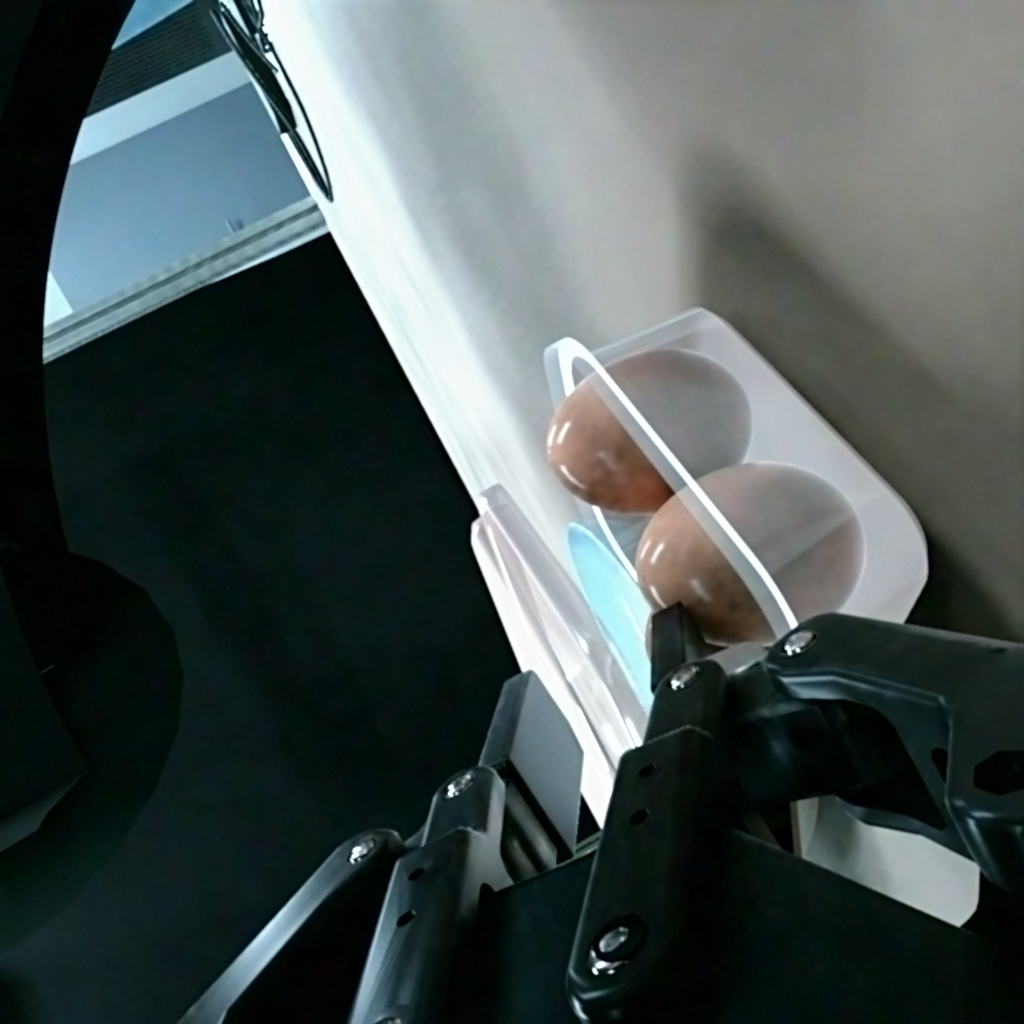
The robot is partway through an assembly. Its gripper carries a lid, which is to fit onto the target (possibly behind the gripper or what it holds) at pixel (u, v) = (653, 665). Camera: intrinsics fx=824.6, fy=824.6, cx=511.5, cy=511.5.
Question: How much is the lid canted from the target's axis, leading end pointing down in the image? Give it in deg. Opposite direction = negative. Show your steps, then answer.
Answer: Leading end at (599, 698)
10 mm back along its center line: (565, 715)
If it were straight, that would be at (566, 717)
The difference has a component of 2.2 px up in the image
At about 4.01 px/mm, that's 2.2 / 4.01 = 0.5 mm
Its tail end leans asin(0.5 / 10) = 3° that way, so its leading end points down in the image
So: 3
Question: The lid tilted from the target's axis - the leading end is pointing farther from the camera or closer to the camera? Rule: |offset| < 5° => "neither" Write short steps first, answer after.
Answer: If it were straight, the lid would be seen about 85° from end-on
It's seen about 83° from end-on
Its tail end leans 85 - 83 = 2° closer to the camera, so its leading end points farther from the camera
So: neither
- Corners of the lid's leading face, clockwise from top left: (481, 455), (661, 702), (735, 975), (568, 695)
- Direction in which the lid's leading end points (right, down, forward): [0.90, -0.41, 0.13]
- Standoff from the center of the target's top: 16.4 mm
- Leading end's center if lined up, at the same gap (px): (599, 697)
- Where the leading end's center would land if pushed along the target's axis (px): (654, 666)
